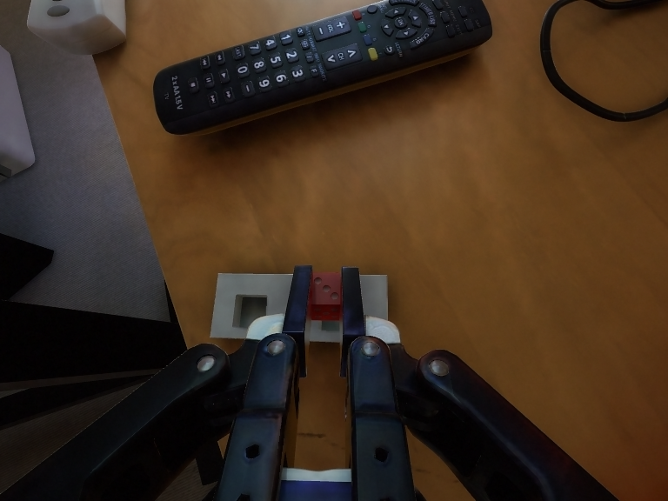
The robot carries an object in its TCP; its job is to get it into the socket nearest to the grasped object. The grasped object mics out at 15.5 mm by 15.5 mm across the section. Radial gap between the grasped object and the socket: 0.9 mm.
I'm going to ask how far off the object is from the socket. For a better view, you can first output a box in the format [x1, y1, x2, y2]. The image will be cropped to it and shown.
[280, 270, 380, 370]
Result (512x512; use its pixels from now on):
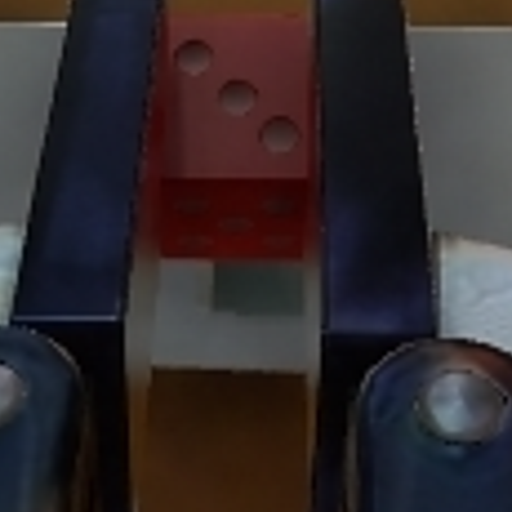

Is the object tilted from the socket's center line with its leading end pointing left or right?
left
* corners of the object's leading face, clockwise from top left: (152, 99), (326, 100), (329, 264), (144, 263)
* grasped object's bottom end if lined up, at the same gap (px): (260, 203)
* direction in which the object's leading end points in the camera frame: [-0.01, 0.57, 0.82]

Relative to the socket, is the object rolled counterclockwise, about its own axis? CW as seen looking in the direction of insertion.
yes

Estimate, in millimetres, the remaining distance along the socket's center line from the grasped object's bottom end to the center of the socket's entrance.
Can't tell exactly when looking along the axis: about 6 to 24 mm. A side view would help.
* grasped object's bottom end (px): (238, 179)
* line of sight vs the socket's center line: 8°
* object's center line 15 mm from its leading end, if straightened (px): (211, 157)
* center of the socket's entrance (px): (286, 224)

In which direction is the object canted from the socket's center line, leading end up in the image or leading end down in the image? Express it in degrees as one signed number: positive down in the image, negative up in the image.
19

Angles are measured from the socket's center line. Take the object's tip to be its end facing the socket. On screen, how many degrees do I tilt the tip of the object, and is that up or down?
19°, up
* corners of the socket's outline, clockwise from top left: (203, 134), (377, 137), (373, 318), (195, 312)

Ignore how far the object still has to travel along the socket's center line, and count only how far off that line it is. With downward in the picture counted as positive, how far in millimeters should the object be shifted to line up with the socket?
+2.1 mm

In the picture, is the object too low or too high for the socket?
It's too high in the picture.
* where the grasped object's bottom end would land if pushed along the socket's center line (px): (267, 203)
